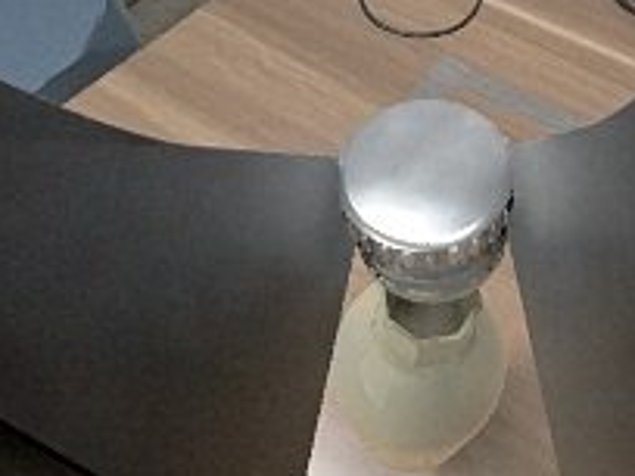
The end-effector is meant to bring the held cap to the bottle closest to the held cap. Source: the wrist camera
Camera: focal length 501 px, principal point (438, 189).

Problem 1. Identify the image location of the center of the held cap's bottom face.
(433, 233)
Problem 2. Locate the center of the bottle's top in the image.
(430, 293)
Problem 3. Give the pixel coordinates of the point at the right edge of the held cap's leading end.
(506, 240)
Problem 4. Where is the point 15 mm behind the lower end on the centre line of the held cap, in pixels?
(429, 202)
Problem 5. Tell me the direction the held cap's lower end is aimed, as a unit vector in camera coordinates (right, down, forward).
[0.05, 0.50, 0.87]
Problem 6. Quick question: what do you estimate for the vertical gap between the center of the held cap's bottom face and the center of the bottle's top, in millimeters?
23.0 mm
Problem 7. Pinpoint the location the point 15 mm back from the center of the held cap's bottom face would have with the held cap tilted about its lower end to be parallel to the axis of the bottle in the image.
(437, 200)
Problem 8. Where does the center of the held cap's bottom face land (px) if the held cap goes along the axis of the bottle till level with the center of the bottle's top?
(428, 272)
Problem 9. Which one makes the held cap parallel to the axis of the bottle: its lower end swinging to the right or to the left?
left
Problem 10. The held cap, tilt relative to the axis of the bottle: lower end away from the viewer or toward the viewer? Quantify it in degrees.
away, 3 deg
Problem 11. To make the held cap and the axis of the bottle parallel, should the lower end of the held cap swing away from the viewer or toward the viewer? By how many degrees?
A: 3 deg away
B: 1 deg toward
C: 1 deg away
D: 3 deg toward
D
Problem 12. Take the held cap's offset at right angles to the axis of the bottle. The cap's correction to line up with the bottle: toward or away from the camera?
Toward
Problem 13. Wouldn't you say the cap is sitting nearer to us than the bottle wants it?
No
